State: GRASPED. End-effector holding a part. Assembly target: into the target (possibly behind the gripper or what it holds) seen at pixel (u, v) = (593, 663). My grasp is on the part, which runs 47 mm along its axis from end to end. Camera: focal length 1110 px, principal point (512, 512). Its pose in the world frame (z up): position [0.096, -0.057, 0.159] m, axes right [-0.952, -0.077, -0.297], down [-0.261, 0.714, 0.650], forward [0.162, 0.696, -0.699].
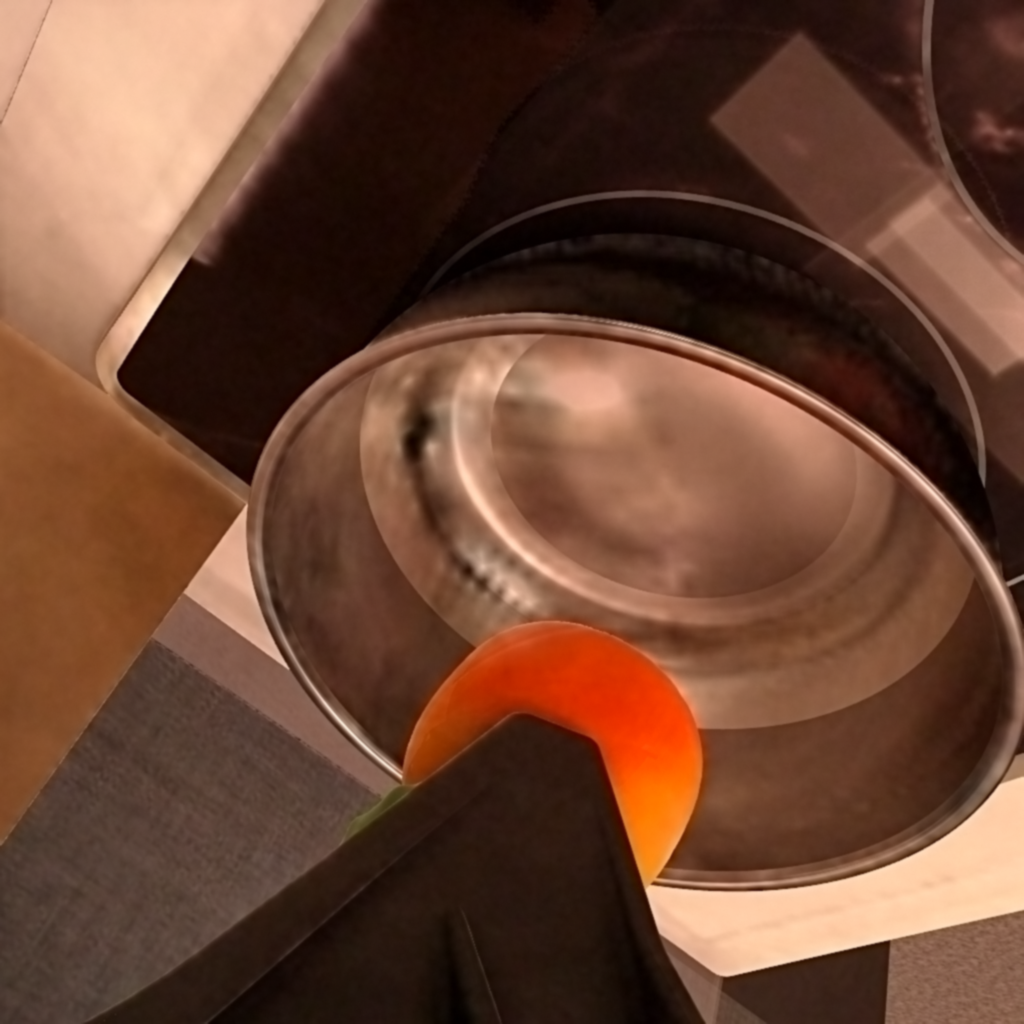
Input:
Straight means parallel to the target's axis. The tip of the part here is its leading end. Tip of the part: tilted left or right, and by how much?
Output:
Right by 9°

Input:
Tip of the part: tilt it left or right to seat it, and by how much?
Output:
Left by 9°

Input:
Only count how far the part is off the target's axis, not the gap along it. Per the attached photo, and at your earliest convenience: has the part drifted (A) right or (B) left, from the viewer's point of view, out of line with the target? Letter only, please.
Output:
A

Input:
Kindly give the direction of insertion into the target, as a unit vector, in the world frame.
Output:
[0.00, 0.00, -1.00]

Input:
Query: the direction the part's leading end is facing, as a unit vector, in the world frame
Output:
[-0.14, 0.34, -0.93]

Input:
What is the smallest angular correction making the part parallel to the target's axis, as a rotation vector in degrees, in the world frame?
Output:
[-20, -8, 0]

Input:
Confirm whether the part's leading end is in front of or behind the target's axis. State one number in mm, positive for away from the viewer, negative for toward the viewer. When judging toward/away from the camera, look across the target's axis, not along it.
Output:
1

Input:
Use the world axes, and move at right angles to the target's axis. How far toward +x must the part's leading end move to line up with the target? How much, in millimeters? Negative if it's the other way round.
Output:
1

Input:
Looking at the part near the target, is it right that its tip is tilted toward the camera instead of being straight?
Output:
No

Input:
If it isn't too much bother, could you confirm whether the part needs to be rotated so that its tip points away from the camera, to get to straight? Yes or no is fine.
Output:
No

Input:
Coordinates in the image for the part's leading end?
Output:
(577, 734)

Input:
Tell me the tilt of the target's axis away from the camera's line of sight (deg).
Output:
51

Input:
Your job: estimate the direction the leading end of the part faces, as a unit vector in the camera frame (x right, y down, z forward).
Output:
[0.39, -0.33, 0.86]

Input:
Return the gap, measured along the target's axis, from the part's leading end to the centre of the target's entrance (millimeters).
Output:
13

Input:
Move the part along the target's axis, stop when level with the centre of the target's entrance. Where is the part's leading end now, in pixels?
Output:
(599, 667)
